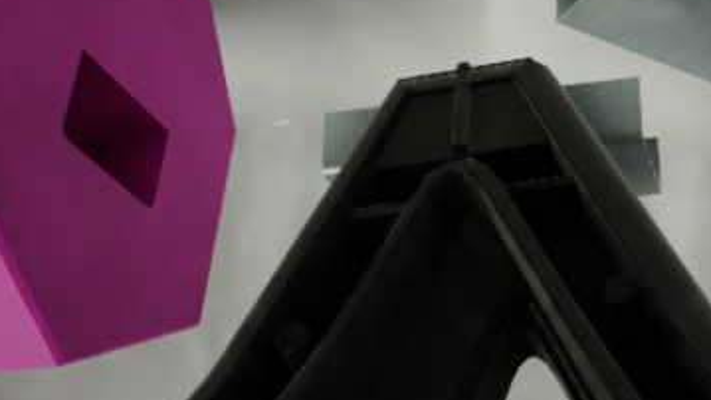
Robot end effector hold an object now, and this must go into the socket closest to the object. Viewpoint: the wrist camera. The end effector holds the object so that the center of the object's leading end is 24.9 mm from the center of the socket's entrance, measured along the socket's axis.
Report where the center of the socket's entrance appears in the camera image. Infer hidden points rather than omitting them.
(118, 132)

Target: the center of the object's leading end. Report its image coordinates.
(347, 172)

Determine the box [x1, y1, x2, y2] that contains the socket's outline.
[60, 48, 169, 211]

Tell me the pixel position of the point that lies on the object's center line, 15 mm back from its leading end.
(503, 155)

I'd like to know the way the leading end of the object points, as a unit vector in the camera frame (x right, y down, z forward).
[-0.99, 0.11, 0.12]

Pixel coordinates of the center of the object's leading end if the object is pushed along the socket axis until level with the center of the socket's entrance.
(111, 193)

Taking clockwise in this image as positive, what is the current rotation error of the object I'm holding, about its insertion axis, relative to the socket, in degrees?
-5°

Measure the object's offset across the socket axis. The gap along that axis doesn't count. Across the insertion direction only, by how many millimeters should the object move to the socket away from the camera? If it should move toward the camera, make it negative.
+2.4 mm

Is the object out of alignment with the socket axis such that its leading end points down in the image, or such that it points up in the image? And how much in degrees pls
1 degree down

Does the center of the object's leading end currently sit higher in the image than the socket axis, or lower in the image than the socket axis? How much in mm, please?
5.9 mm lower

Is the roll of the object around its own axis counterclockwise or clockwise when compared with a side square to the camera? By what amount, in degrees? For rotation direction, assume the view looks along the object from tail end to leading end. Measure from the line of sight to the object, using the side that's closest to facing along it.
26 degrees clockwise

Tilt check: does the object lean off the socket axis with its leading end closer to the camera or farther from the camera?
Closer

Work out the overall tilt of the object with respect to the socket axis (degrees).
5
